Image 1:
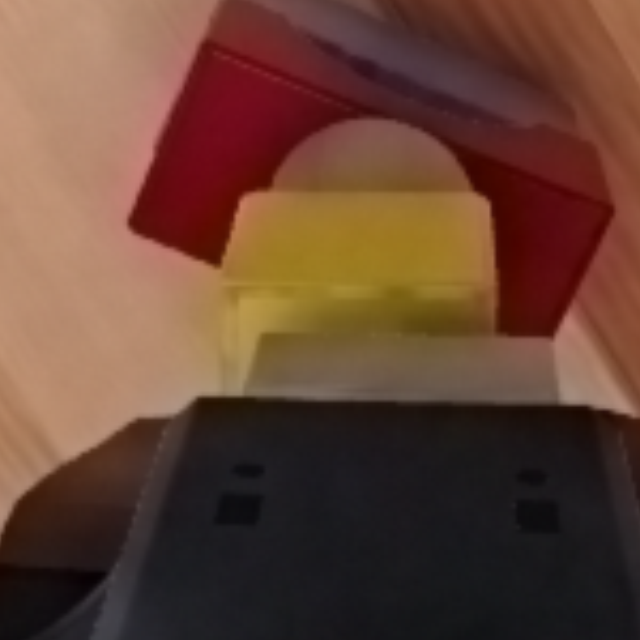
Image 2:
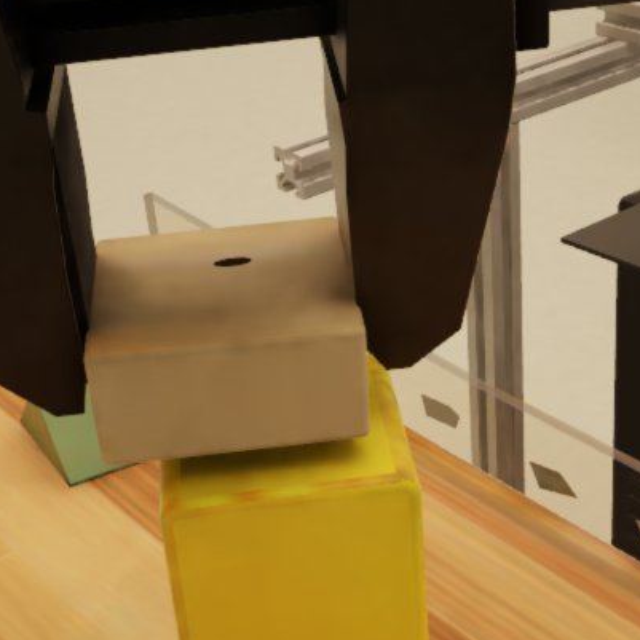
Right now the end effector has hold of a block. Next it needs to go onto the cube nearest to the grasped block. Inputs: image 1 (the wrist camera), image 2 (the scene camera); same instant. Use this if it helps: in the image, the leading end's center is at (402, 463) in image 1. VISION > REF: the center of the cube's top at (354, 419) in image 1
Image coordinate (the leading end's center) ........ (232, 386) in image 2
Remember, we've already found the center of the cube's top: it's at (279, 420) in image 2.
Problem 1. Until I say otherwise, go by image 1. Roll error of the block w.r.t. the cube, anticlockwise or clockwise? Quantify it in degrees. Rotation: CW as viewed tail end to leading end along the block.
0 deg
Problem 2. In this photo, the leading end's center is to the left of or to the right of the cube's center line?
Right
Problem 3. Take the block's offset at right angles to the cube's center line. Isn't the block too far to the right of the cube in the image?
Yes
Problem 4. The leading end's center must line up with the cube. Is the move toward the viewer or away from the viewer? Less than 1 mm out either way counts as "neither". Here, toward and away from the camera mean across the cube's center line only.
Toward
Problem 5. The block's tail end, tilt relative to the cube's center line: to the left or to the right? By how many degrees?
0 deg
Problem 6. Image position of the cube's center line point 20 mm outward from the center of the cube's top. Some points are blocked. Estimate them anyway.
(345, 512)
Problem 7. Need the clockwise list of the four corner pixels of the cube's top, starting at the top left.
(218, 285), (494, 292), (483, 543), (221, 535)
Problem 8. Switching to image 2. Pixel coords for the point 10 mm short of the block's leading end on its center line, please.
(222, 311)
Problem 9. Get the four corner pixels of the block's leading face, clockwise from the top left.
(112, 341), (344, 315), (371, 439), (102, 469)
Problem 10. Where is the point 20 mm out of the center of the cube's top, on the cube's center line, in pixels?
(263, 265)
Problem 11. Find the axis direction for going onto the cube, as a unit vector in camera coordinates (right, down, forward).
[0.09, 0.87, 0.48]
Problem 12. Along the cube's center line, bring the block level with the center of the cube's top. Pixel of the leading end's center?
(235, 411)
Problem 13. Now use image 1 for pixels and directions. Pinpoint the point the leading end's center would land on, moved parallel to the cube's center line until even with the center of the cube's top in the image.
(402, 448)
